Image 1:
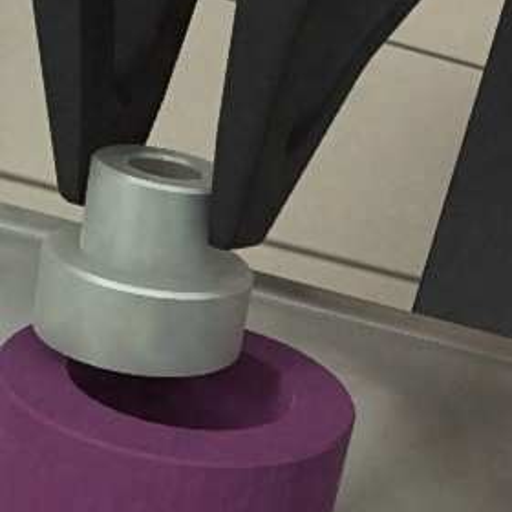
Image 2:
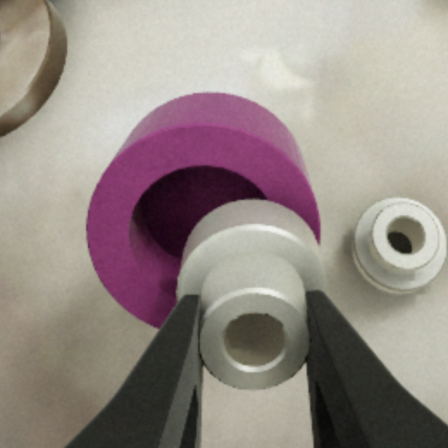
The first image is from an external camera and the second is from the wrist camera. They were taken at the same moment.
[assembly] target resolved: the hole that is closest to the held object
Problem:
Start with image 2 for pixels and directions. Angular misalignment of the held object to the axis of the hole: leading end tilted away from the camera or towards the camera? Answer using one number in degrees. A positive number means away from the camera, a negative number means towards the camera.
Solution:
0.2

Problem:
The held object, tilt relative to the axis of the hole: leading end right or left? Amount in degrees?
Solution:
left, 0.6°

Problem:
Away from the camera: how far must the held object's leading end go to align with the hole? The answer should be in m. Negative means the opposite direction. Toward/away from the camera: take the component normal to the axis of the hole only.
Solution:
-0.0047

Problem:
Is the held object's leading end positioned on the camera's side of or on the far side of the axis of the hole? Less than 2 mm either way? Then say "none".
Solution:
far side
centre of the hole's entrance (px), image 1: (184, 378)
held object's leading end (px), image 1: (139, 333)
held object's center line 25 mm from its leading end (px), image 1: (165, 172)
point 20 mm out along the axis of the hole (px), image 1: (208, 249)
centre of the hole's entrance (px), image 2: (204, 236)
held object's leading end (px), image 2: (251, 263)
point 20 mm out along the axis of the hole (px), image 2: (196, 288)
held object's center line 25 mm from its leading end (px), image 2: (254, 338)
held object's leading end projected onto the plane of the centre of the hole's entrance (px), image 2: (251, 258)
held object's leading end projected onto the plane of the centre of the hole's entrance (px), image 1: (137, 346)
